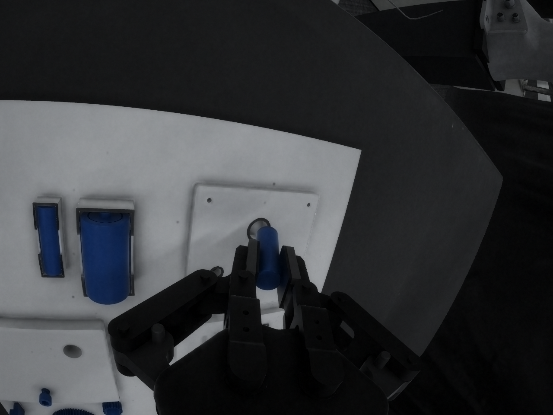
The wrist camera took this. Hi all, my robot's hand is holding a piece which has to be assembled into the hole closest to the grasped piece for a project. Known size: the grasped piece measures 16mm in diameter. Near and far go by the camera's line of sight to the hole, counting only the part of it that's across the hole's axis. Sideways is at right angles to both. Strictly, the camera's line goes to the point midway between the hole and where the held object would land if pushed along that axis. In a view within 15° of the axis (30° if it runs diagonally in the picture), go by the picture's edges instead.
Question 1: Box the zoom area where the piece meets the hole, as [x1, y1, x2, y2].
[210, 160, 350, 300]
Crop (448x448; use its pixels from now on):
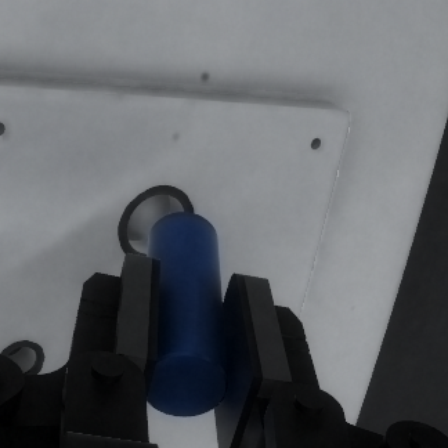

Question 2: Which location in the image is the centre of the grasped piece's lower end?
(182, 240)

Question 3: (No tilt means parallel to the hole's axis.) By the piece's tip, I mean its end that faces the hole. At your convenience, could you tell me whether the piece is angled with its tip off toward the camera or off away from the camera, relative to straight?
Away

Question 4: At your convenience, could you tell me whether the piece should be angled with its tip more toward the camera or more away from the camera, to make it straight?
Toward

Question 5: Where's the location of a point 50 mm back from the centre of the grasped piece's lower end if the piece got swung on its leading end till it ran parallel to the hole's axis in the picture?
(309, 349)

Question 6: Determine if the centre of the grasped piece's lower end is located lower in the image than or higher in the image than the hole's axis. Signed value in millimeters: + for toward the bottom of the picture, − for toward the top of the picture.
-1

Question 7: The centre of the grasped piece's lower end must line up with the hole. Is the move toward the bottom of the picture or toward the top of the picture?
down

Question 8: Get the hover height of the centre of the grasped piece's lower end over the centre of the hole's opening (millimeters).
23 mm

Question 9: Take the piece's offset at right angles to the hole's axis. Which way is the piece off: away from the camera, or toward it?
toward

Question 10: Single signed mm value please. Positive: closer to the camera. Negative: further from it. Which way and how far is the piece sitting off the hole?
9

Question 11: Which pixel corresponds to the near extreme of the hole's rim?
(136, 207)

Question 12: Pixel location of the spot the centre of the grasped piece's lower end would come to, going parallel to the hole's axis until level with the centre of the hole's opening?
(139, 202)

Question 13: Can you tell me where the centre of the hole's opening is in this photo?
(156, 225)

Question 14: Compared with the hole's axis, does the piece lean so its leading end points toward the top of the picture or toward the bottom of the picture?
up

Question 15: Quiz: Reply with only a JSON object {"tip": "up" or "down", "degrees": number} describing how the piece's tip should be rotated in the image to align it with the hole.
{"tip": "down", "degrees": 24}

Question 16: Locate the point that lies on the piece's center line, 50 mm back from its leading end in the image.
(183, 386)
